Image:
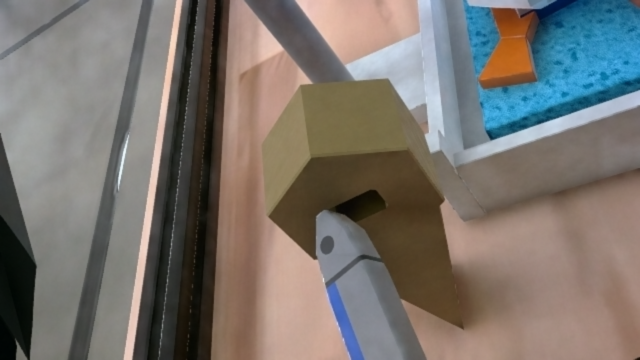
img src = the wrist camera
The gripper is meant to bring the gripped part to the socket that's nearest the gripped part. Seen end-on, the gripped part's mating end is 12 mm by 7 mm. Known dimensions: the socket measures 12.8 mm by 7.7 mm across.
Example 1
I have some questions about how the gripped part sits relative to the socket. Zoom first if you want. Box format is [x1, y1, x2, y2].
[180, 50, 490, 360]
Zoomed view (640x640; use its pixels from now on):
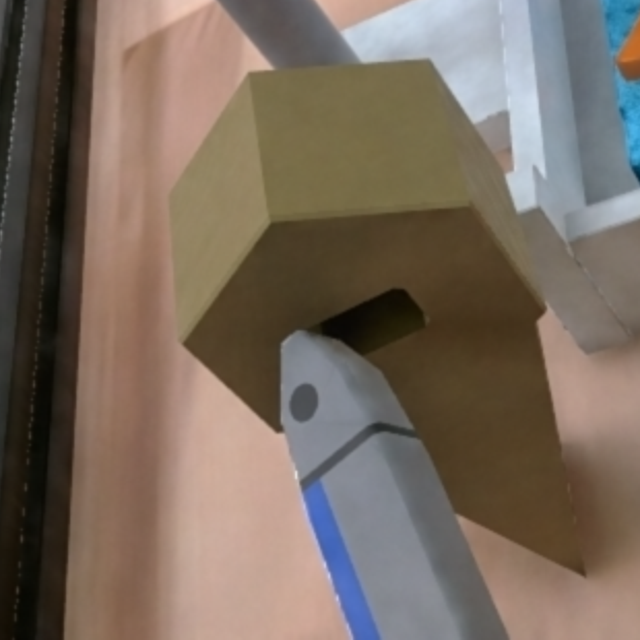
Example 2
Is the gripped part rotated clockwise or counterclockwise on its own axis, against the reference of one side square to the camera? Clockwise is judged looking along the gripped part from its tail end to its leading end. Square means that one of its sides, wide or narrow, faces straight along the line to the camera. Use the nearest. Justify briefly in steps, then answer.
Across its leading end, its midline runs from [294, 353] to [322, 327]
Square to the camera, that would run from [288, 348] to [328, 332]
So it's rolled about 34° counterclockwise
Final answer: Counterclockwise
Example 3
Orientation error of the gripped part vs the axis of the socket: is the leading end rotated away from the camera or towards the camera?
Towards
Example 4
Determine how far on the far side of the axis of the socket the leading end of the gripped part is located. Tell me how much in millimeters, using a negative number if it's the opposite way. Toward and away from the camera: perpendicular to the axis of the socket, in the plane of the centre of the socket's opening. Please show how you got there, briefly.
Leading end at [308, 340], socket at [365, 328]
Gap along the axis ≈ 3.0 mm
Pushed straight in, it lands at [305, 319]
Its miss has a component of 19.1 px towards the camera
Scale that way ≈ 6.13 px/mm
Offset = 19.1 / 6.13 = 3.1 mm
Final answer: -3.1
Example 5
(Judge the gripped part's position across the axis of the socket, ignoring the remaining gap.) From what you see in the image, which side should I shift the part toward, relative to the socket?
The right
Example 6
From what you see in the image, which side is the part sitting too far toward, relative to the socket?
The left
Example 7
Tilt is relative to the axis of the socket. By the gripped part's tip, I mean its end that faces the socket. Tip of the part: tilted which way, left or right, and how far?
11° to the left
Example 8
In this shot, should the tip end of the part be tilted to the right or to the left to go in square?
It should be tilted to the right.
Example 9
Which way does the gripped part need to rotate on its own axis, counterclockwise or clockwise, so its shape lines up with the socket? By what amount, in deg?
18° clockwise
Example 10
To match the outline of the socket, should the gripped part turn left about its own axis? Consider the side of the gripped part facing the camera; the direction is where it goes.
No
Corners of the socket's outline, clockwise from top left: [296, 333], [401, 284], [433, 323], [331, 370]
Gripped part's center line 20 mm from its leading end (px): [374, 504]
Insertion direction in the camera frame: [-0.11, -0.72, 0.69]
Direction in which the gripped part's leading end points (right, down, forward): [-0.31, -0.76, 0.57]
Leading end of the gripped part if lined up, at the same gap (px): [369, 349]
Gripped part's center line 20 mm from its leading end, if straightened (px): [333, 499]
